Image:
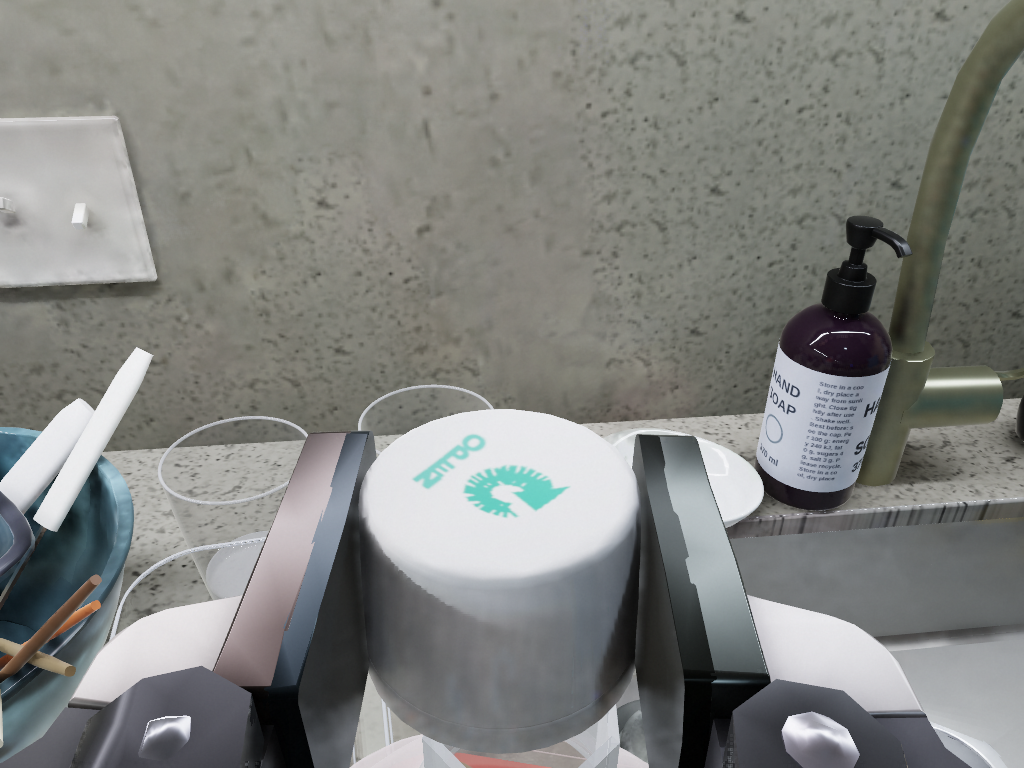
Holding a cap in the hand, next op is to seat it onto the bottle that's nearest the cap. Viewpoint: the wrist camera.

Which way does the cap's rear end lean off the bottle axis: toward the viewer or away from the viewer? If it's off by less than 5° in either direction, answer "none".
none
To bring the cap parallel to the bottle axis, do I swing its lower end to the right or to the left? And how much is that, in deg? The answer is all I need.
Left, 1°
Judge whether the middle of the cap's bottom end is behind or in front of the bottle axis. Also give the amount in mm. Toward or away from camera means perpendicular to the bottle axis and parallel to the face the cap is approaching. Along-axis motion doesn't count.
In front, 2.1 mm
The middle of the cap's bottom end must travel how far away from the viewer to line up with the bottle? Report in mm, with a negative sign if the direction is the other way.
+2.1
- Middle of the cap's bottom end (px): (501, 633)
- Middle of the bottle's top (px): (521, 706)
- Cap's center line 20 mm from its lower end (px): (499, 504)
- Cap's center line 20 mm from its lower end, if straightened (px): (502, 504)
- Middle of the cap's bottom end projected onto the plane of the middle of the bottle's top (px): (501, 719)
